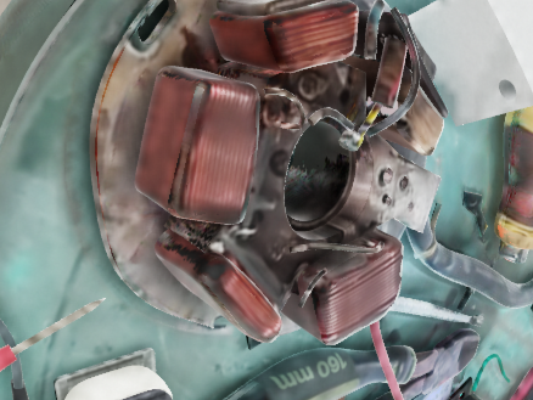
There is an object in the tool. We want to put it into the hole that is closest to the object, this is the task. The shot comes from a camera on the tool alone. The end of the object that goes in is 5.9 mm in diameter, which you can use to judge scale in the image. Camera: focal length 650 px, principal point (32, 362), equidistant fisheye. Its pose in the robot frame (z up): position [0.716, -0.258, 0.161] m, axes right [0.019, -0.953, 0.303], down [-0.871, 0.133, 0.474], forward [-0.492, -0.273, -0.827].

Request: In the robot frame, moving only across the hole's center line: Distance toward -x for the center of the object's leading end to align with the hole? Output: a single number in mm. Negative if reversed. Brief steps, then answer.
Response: Move toward the bottom of the picture ≈ 6.6 mm, along [-0.74, -0.37, 0.56]
Move further from the camera ≈ 3.4 mm, along [-0.50, -0.25, -0.83]
x: 6.6 × -0.74 + 3.4 × -0.5 = -6.6 mm
=> 6.6
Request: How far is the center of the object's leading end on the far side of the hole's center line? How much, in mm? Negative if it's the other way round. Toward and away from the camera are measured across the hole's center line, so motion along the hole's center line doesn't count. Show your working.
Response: Leading end at (106, 297), hole at (507, 89)
Gap along the axis ≈ 145.7 mm
Pushed straight in, it lands at (502, 67)
Its miss has a component of 7.5 px nearer to the camera
Scale that way ≈ 2.23 px/mm
Offset = 7.5 / 2.23 = 3.4 mm
=> -3.4
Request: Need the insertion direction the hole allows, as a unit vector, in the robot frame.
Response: [0.45, -0.89, 0.00]
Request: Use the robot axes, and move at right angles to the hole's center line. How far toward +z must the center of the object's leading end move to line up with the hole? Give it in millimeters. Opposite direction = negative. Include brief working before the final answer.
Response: Move toward the bottom of the picture ≈ 6.6 mm, along [-0.74, -0.37, 0.56]
Move further from the camera ≈ 3.4 mm, along [-0.50, -0.25, -0.83]
z: 6.6 × 0.56 + 3.4 × -0.83 = 0.9 mm
=> 0.9
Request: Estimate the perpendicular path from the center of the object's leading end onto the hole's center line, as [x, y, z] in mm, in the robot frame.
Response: [-6.6, -3.3, 0.9]
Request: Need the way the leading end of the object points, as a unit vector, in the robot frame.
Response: [0.46, -0.89, 0.02]
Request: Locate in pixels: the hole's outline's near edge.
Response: (514, 86)
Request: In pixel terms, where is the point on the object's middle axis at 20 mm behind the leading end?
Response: (28, 343)
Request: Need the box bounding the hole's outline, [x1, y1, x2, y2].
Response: [498, 79, 516, 100]
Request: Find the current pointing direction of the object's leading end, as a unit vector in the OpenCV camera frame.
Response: [0.86, -0.51, 0.00]
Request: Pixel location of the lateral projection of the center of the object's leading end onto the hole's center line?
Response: (119, 324)
